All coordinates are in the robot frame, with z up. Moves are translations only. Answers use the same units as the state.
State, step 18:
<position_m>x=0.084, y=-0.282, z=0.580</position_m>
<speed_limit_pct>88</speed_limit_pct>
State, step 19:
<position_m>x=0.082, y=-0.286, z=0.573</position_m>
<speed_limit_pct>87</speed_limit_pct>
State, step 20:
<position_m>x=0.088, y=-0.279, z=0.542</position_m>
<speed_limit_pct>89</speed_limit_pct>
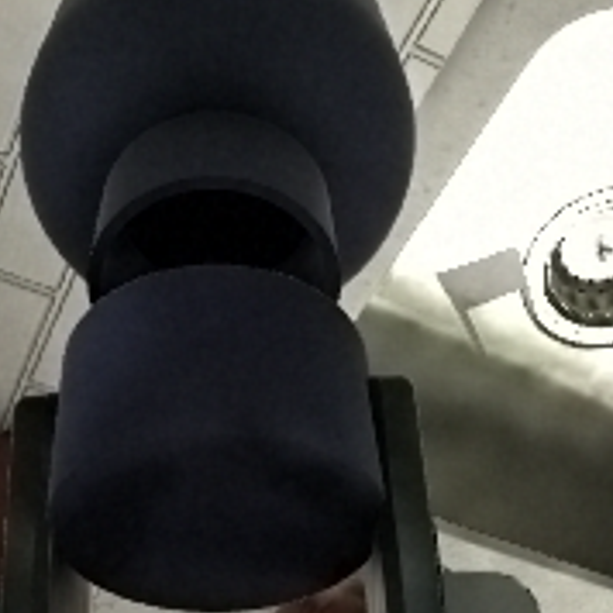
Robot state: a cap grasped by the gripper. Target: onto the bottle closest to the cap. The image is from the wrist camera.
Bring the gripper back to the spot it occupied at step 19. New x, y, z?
x=0.082, y=-0.286, z=0.573
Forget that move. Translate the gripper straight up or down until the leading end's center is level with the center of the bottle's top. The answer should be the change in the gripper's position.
x=0.000, y=0.000, z=-0.010
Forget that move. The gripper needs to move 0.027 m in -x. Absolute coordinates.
x=0.061, y=-0.279, z=0.542
